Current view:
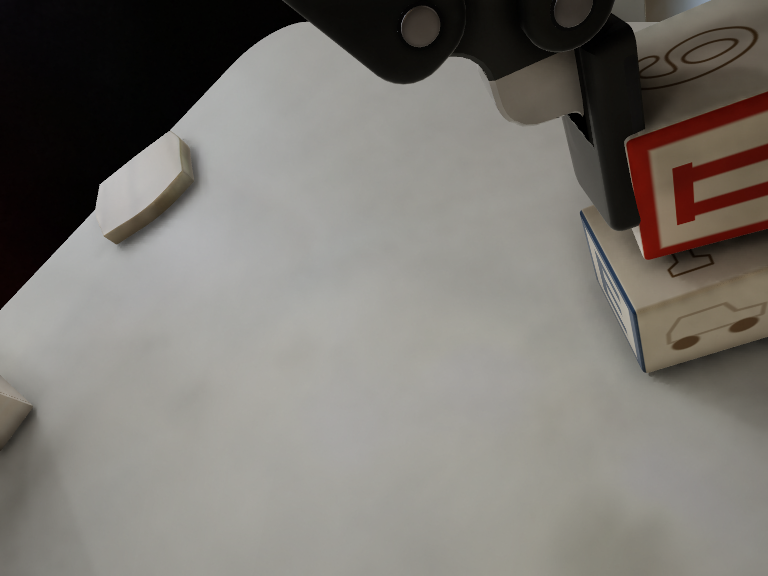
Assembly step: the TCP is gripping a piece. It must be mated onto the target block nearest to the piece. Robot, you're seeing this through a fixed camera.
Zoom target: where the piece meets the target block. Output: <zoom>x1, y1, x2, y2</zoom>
<zoom>398, 0, 768, 370</zoom>
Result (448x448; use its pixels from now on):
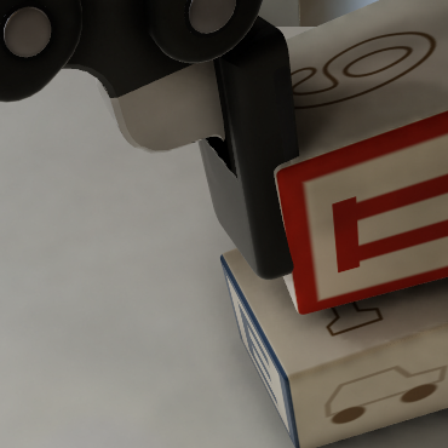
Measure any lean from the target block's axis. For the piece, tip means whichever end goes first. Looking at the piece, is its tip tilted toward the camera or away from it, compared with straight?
toward
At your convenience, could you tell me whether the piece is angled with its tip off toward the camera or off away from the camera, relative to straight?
Toward
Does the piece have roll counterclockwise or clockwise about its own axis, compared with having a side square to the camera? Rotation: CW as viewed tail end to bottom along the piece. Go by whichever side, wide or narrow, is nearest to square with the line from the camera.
Counterclockwise
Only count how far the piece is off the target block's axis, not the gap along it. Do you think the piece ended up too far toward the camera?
No
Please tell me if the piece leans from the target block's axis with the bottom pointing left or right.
Right
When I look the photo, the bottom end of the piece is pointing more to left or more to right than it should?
right
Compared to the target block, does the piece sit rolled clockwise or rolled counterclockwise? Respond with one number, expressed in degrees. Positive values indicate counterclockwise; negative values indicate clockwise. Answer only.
-7
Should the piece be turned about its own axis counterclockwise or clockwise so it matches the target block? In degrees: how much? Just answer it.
Counterclockwise, 7°
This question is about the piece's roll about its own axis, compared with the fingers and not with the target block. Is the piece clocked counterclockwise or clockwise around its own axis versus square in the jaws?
Clockwise
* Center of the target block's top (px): [339, 276]
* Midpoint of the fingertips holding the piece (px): [369, 203]
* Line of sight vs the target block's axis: 37°
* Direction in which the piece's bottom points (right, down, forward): [0.45, 0.58, 0.67]
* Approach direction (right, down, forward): [0.45, 0.52, 0.73]
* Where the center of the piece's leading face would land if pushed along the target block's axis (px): [369, 234]
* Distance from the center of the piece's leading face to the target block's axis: 10 mm
